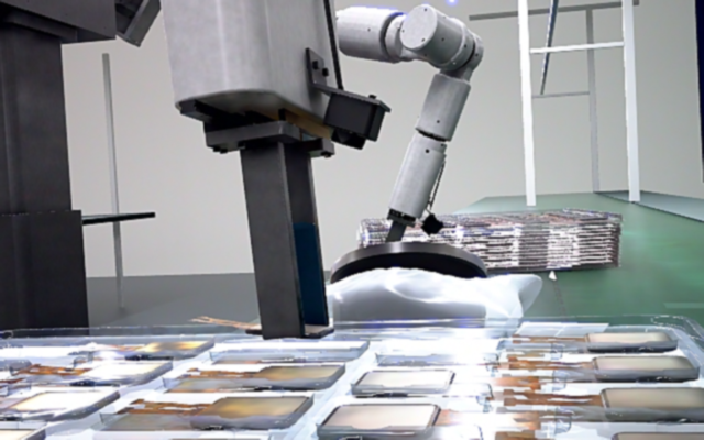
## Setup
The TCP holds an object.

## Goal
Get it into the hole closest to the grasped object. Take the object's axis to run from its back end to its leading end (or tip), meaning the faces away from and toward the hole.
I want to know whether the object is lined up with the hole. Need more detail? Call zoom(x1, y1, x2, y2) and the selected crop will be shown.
zoom(100, 130, 410, 440)
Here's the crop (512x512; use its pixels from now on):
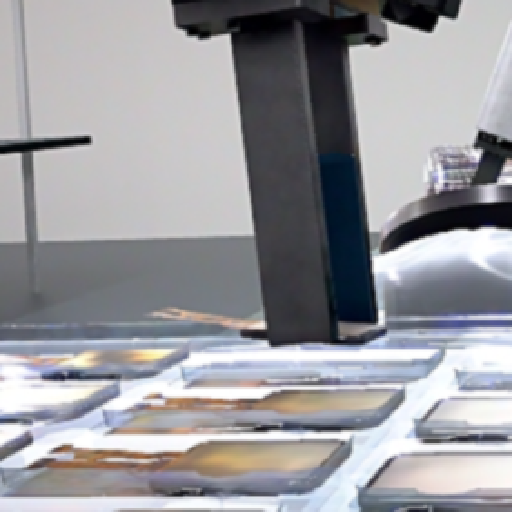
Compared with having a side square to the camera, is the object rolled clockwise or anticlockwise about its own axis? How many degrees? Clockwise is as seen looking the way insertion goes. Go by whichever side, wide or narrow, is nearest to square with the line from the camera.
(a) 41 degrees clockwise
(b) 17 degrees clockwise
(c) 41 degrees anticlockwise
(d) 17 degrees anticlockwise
b
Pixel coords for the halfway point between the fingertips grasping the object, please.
[326, 331]
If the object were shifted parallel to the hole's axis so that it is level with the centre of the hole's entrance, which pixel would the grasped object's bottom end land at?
[315, 352]
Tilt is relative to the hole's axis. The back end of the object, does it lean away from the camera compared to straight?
Yes
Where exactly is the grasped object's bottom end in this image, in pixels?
[314, 335]
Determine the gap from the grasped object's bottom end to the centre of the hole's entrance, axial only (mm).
5.0 mm
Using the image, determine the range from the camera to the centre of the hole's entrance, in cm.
41.7 cm
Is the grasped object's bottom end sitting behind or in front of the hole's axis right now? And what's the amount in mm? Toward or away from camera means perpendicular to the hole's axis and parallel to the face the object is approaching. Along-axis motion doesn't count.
Unclear from this view: somewhere between 2.0 mm in front and 11.0 mm behind. A closer look or another angle would help.
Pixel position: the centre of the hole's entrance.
[313, 354]
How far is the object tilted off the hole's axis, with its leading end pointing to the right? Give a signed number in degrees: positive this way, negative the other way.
-6
